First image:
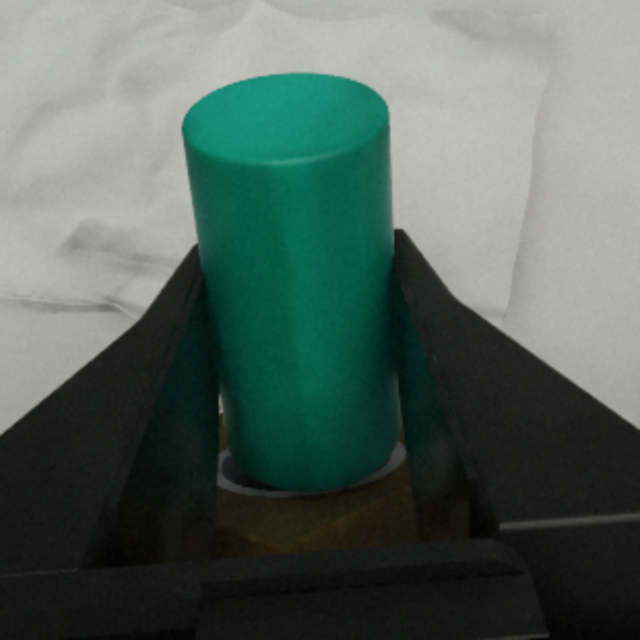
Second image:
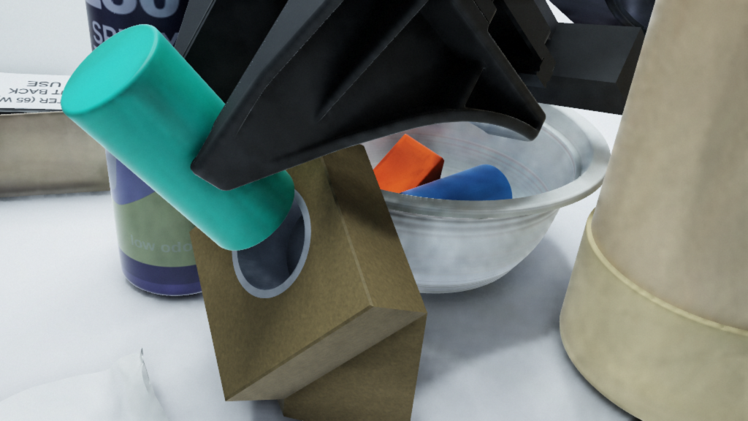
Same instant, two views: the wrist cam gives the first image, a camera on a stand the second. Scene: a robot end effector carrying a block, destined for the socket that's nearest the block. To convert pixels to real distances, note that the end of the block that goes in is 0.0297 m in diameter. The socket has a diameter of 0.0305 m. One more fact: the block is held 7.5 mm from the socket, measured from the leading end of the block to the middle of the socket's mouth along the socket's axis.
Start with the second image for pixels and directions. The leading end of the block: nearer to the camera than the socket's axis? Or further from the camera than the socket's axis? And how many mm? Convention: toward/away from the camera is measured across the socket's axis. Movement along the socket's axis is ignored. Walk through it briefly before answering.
The second image: leading end at (253, 209), socket at (269, 239)
The first image: leading end at (314, 430), socket at (306, 458)
Let g be the gap along the axis, d the offset away from the second image's camera, and s the offset downward in the second image
s ≈ -8.0 mm
In the second image it looks 6.3 mm out along the axis: 0.76 g + 0.65 d + 0.02 s = 6.3
In the first image it looks 1.7 mm across the axis (right is positive): 1.0 d - 0.07 s = 1.7
Solving: g = 7.5 mm, d = 1.1 mm
So: Further, 1.1 mm
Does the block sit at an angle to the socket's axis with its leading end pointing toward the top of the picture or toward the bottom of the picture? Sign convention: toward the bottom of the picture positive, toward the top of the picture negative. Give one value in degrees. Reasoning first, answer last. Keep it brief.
Leading end at (253, 209)
50 mm back along its center line: (136, 95)
If it were straight, that would be at (95, 171)
The difference has a component of 84.0 px toward the top of the picture
At about 4.08 px/mm, that's 84.0 / 4.08 = 20.6 mm
Its tail end leans asin(20.6 / 50) = 24° that way, so its leading end points toward the bottom of the picture
So: 24
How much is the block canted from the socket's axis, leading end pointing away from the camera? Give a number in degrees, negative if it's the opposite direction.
3
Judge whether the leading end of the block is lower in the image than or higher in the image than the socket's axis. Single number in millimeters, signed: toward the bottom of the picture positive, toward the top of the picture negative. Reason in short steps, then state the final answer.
Leading end at (253, 209), socket at (269, 239)
Gap along the axis ≈ 7.5 mm
Pushed straight in, it lands at (272, 213)
Its miss has a component of 26.1 px toward the top of the picture
Scale that way ≈ 3.28 px/mm
Offset = 26.1 / 3.28 = 8.0 mm
So: -8.0
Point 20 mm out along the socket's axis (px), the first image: (297, 348)
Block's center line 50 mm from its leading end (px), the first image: (289, 172)
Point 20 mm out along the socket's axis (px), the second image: (216, 229)
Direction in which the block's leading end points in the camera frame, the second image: [0.45, 0.56, 0.69]
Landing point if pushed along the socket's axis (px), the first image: (317, 473)
